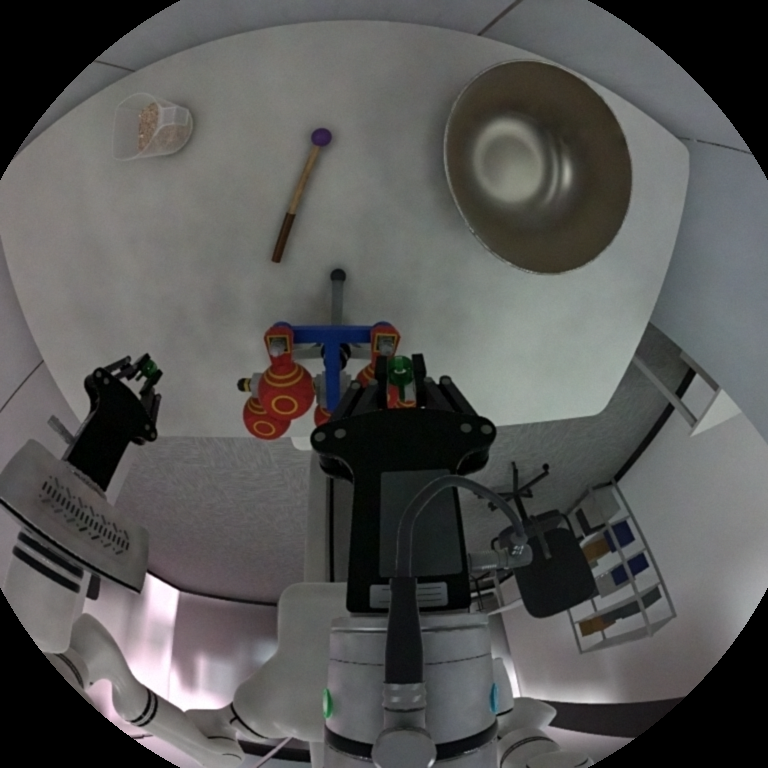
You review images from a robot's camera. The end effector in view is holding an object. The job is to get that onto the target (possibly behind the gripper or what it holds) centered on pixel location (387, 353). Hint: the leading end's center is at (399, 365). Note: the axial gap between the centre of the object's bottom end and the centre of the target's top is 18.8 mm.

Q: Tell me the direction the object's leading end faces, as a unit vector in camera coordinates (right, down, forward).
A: [-0.02, -0.71, 0.70]
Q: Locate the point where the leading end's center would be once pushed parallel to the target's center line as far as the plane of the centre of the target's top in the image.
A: (395, 350)
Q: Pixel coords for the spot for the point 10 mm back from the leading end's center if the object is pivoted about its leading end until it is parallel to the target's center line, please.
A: (401, 374)
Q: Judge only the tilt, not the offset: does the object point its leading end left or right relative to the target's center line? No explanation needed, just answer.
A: right
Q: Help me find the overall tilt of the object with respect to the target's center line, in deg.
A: 7.6
